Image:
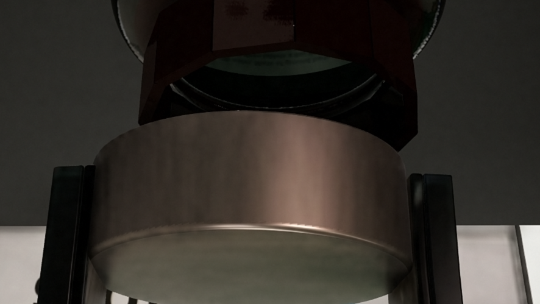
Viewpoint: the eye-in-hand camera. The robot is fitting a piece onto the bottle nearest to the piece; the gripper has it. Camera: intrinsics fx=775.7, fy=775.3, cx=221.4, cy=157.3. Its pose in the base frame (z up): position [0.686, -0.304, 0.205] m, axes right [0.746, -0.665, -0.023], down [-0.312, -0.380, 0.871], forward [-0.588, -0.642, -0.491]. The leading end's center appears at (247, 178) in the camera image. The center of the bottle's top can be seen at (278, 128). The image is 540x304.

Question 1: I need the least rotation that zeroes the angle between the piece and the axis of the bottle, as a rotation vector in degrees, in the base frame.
[-5, 4, 0]
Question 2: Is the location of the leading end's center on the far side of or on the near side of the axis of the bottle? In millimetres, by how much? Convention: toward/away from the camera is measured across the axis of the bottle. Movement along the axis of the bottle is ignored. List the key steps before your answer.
Leading end at (247, 178), bottle at (278, 128)
Gap along the axis ≈ 6.4 mm
Pushed straight on, it lands at (248, 147)
Its miss has a component of 19.0 px to the far side
Scale that way ≈ 2.9 px/mm
Offset = 19.0 / 2.9 = 6.6 mm
Answer: Far side, 6.6 mm
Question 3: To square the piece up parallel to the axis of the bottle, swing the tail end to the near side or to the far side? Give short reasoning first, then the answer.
If it were straight, the piece would be seen about 62° from end-on
It's seen about 68° from end-on
Its tail end leans 68 - 62 = 6° to the far side, so its leading end points to the near side
Answer: Near side
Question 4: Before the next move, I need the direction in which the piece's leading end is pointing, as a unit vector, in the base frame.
[0.07, 0.08, -0.99]
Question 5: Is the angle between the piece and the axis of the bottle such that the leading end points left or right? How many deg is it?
0 deg
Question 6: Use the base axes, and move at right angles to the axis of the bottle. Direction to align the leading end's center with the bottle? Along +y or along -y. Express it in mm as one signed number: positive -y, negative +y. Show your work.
Move right ≈ 5.4 mm, along [0.78, -0.63, 0.00]
Move to the far side ≈ -6.6 mm, along [-0.63, -0.78, 0.00]
y: 5.4 × -0.63 + -6.6 × -0.78 = 1.7 mm
Answer: -1.7
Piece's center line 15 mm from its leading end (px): (246, 261)
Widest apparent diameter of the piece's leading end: 312 px
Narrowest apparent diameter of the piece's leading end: 117 px
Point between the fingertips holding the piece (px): (246, 174)
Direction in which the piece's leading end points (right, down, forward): [0.02, -0.92, 0.39]
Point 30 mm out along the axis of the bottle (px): (280, 294)
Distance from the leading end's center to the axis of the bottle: 8.5 mm
